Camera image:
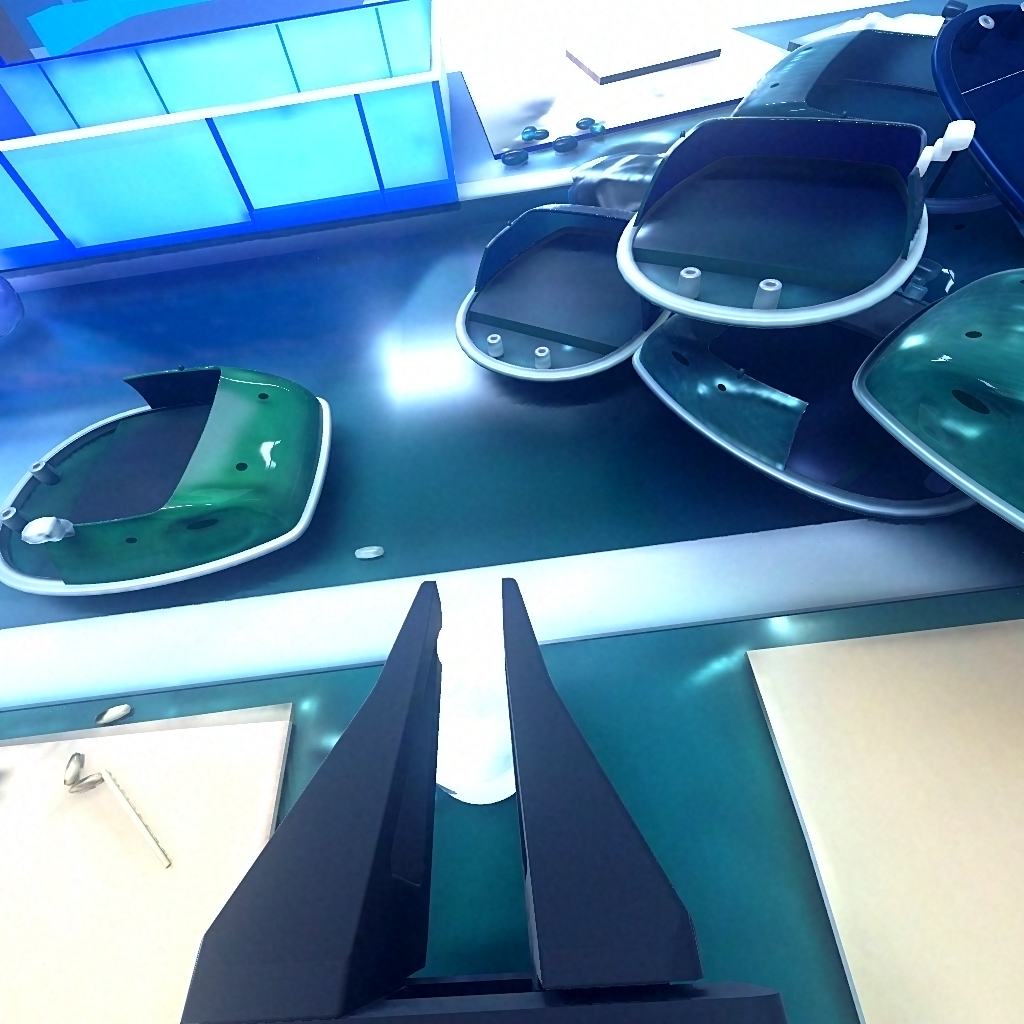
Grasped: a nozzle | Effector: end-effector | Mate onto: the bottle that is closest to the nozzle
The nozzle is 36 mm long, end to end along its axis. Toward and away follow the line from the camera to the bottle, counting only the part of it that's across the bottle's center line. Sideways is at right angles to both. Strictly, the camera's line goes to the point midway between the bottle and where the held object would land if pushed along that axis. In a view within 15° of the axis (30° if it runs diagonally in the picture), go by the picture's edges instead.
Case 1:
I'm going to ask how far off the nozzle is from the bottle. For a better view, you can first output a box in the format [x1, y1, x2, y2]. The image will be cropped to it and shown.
[330, 490, 610, 770]
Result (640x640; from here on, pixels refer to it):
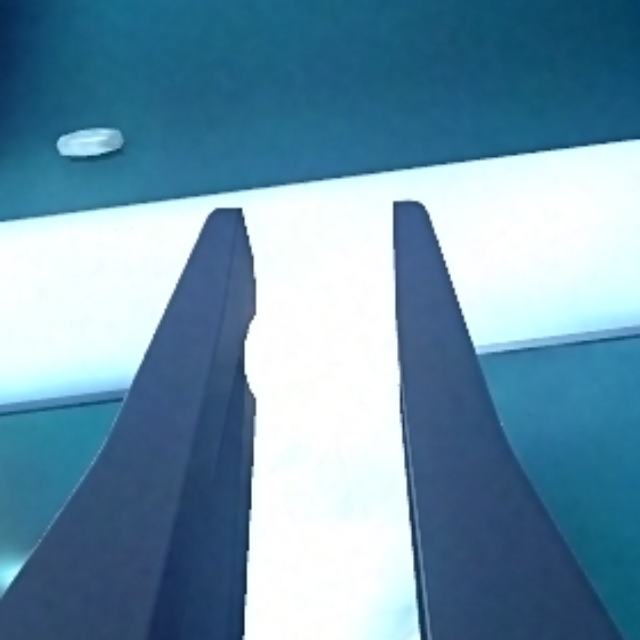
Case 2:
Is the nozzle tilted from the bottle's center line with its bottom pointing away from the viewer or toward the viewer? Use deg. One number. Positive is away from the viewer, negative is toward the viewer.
16
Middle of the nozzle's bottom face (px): (331, 370)
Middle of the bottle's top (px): (280, 431)
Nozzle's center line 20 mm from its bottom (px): (317, 347)
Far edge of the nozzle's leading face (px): (298, 305)
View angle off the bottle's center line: 23°
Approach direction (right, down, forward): [0.10, 0.60, 0.80]
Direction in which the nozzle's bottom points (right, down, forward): [0.01, 0.37, 0.93]
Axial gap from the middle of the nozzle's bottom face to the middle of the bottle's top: 1.19 cm
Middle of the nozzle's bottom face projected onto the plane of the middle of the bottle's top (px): (346, 407)
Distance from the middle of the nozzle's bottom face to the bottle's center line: 0.86 cm
